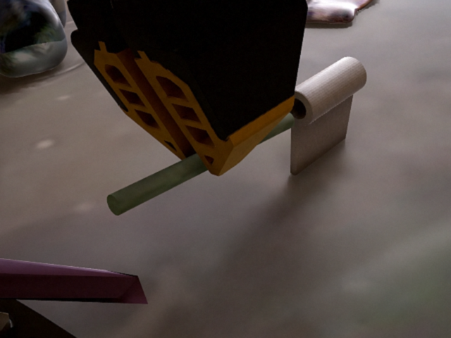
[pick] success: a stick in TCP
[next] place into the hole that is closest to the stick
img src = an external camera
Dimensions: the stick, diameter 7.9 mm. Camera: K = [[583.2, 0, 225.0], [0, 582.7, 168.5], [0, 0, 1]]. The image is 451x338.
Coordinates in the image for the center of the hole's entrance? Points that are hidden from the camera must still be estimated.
[297, 108]

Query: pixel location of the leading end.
[287, 119]

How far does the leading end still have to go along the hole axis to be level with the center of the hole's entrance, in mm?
8 mm

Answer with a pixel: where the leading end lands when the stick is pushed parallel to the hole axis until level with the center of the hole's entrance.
[298, 112]

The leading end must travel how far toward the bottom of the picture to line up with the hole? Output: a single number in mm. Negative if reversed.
-2

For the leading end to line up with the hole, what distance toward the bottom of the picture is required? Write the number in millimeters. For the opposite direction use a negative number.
-2

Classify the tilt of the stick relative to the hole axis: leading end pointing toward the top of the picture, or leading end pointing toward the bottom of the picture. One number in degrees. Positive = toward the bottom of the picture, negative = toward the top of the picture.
4.9

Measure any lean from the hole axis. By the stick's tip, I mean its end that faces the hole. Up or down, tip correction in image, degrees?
Up 4.9°

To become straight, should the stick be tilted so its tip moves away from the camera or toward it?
It should be tilted so its tip moves toward the camera.
